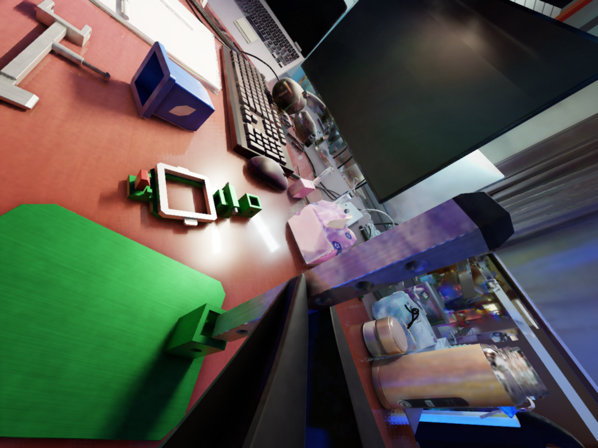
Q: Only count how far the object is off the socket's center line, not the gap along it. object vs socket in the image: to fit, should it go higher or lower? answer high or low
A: high
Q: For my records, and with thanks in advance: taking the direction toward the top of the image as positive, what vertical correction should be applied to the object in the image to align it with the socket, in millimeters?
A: +3.7 mm
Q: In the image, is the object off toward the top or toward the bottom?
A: Bottom
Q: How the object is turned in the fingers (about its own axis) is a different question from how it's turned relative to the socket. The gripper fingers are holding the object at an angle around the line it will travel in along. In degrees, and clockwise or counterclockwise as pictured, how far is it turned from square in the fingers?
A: 6 degrees, counterclockwise
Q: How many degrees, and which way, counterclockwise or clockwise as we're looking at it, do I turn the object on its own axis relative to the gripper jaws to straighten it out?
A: 6 degrees clockwise
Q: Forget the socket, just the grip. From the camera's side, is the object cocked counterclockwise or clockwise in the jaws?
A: counterclockwise
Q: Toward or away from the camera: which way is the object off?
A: Away from the camera
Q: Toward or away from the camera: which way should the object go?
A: Toward the camera
